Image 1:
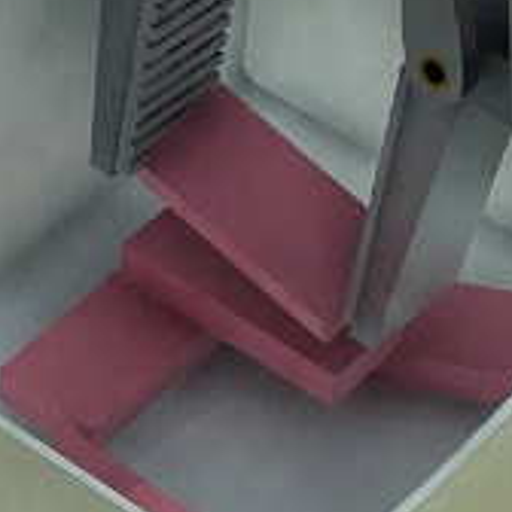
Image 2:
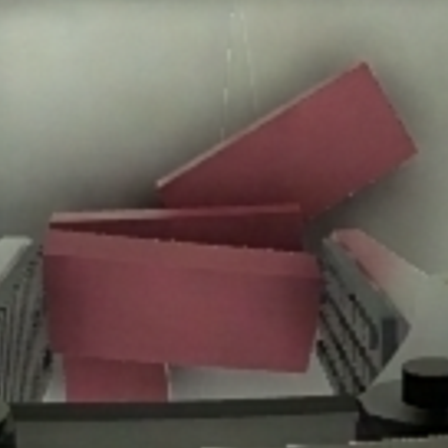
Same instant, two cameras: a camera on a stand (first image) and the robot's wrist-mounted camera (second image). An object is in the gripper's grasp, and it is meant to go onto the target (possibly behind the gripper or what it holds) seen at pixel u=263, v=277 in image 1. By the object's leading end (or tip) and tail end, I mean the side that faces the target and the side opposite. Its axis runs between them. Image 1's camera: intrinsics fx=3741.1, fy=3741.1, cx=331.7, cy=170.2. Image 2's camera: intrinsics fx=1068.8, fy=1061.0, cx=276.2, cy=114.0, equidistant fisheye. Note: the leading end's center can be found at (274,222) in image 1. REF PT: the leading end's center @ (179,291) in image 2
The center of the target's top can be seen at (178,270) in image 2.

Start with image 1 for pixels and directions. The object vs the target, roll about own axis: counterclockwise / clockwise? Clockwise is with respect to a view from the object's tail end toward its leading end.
clockwise

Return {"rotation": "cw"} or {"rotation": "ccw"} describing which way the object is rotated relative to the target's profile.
{"rotation": "cw"}

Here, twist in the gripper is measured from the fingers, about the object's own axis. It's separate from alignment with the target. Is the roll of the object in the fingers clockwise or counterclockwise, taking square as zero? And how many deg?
clockwise, 8°

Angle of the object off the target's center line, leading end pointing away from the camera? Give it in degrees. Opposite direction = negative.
16

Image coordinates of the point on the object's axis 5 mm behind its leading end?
(271,206)

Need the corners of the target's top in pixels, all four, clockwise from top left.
(119,243), (194,181), (409,312), (336,378)

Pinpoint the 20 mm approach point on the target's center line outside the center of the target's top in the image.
(276,191)

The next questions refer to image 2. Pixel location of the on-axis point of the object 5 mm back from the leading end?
(179,309)

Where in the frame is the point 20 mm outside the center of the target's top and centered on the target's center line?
(176,303)

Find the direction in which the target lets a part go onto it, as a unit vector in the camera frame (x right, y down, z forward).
[-0.08, -0.12, 0.99]

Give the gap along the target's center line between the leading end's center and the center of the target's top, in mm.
13.2 mm

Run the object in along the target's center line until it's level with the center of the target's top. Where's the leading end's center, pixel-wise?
(180,270)

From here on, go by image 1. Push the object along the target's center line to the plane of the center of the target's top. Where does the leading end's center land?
(265,279)

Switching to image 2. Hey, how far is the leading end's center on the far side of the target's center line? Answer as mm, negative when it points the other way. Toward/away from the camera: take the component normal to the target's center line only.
0.0

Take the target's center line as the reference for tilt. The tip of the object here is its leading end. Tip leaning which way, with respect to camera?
Toward the camera.
